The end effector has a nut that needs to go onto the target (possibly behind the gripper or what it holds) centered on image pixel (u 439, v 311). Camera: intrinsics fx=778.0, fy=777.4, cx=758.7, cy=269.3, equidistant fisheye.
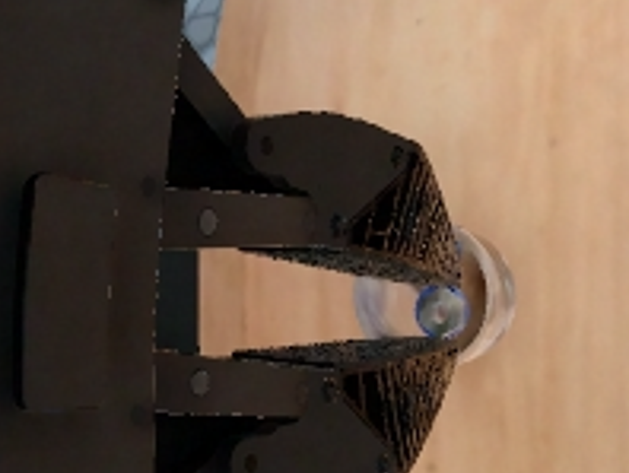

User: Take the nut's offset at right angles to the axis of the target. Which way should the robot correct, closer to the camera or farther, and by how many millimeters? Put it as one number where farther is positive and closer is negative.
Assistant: +9 mm
